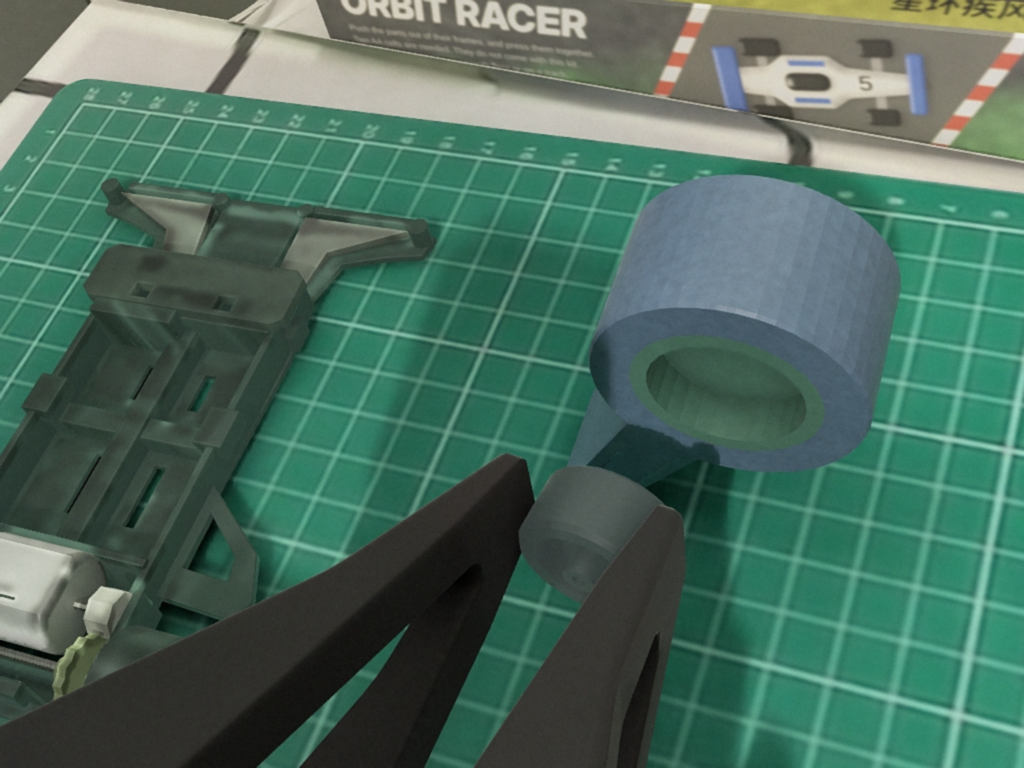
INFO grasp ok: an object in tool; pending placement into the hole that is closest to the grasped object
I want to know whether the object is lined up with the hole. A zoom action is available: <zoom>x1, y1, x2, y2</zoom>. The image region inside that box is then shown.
<zoom>360, 200, 920, 760</zoom>
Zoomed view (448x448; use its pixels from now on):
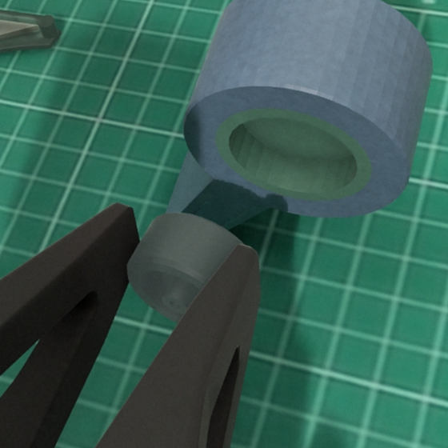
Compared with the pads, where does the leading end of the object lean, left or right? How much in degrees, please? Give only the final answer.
0.0°
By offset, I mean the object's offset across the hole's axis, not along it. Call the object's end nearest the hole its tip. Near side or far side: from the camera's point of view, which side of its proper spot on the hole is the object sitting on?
Far side
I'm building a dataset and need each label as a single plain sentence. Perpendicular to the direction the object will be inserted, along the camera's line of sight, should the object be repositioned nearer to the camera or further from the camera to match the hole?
It should be repositioned nearer to the camera.
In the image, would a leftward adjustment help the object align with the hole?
No
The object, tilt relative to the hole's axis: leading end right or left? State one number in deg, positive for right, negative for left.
8.9
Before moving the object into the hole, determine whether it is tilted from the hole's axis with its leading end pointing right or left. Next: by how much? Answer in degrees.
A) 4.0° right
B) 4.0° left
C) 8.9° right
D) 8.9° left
C
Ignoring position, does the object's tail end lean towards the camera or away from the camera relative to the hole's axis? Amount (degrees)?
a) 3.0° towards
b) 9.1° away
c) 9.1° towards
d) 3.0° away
a
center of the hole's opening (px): (291, 156)
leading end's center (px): (205, 248)
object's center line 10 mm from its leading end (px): (180, 293)
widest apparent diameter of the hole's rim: 131 px
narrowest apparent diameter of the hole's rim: 69 px
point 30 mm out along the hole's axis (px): (249, 301)
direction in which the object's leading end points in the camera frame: [0.46, -0.73, 0.51]
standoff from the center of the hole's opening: 21.1 mm
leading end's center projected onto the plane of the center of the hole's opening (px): (236, 152)
